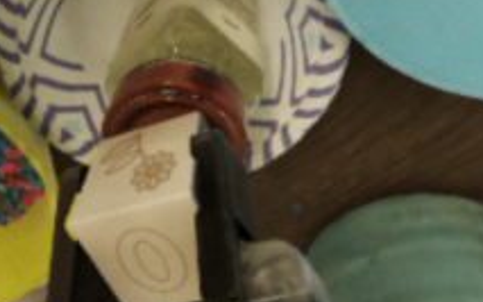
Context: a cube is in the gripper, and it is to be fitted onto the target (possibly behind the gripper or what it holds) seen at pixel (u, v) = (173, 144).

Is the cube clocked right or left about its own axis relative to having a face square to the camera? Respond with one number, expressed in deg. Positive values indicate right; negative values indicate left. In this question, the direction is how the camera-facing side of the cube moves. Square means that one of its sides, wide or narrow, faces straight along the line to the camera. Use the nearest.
-31
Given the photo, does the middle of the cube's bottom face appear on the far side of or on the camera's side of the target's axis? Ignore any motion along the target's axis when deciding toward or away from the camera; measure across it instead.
camera's side
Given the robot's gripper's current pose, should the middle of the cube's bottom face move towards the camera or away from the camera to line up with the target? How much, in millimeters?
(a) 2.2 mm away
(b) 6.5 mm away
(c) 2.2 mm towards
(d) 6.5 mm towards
b
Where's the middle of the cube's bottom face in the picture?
(169, 170)
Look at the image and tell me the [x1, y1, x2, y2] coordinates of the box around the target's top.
[100, 83, 246, 196]
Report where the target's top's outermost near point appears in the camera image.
(181, 83)
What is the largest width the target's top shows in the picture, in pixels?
148
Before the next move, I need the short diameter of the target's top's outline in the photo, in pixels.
112
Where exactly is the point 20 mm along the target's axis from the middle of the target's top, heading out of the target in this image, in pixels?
(165, 194)
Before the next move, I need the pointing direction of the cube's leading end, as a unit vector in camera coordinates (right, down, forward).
[0.11, -0.49, 0.87]
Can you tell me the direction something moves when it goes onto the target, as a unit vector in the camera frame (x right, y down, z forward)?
[0.10, -0.55, 0.83]
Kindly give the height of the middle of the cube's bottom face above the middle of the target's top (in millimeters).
17.7
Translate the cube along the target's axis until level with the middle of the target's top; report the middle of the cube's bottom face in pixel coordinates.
(176, 127)
